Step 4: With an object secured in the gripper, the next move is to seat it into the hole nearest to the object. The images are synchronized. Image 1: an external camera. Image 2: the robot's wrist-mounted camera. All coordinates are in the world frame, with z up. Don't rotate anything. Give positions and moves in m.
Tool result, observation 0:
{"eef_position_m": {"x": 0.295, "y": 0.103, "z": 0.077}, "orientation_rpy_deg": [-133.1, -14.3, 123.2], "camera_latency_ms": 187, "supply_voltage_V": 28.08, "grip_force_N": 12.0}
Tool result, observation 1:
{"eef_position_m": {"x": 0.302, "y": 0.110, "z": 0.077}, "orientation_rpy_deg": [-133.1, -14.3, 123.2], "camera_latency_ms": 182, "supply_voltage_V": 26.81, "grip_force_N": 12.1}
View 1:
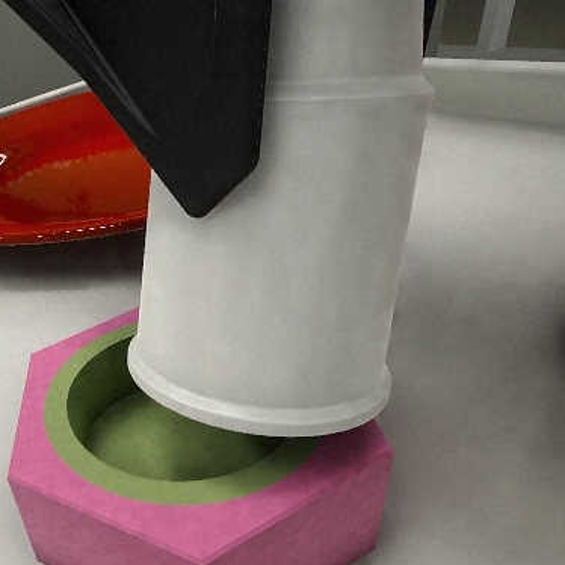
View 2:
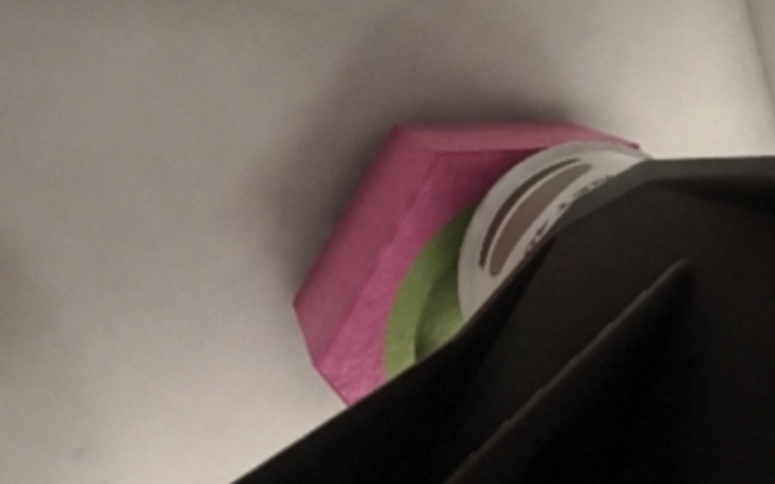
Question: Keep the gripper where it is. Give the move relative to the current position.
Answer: {"x": 0.000, "y": 0.000, "z": 0.000}
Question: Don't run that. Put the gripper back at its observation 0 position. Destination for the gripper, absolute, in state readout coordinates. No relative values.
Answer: {"x": 0.295, "y": 0.103, "z": 0.077}
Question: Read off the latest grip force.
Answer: 12.1 N
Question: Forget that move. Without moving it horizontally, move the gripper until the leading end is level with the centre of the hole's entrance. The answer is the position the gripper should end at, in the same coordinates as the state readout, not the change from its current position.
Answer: {"x": 0.302, "y": 0.110, "z": 0.068}
